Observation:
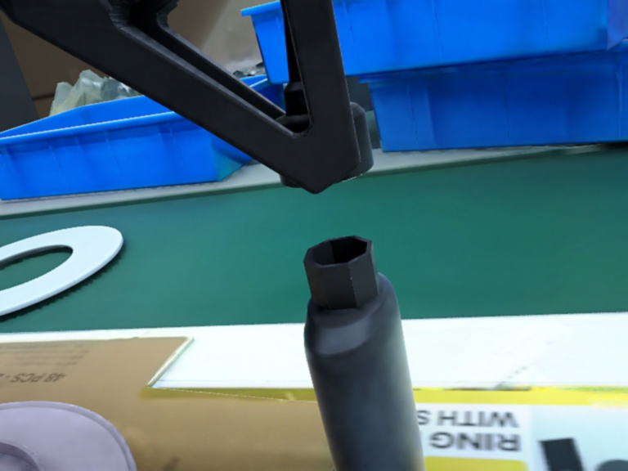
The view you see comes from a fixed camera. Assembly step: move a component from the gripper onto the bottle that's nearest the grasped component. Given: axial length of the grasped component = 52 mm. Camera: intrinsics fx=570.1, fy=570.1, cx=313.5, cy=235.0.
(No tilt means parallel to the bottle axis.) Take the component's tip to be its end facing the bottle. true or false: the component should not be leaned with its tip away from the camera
false

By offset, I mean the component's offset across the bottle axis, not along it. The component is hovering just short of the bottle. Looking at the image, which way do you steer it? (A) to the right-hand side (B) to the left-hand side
B

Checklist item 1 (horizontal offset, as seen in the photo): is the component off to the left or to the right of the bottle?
Right
